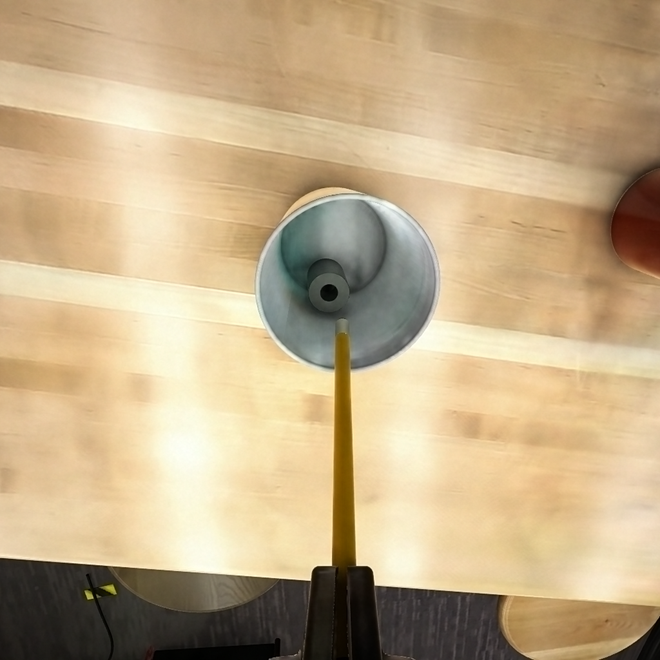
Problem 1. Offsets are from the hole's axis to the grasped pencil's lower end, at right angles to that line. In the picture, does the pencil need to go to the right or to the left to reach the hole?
It needs to go to the left.
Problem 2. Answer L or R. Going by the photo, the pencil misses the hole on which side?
R
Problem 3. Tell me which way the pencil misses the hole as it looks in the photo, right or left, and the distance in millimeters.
Right, 4 millimeters
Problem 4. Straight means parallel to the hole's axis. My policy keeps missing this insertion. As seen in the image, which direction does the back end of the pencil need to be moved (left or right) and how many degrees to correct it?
Right, 7 degrees
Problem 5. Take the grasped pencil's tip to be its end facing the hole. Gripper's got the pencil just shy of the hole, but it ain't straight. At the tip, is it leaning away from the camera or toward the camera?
Toward
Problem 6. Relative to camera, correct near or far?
Far
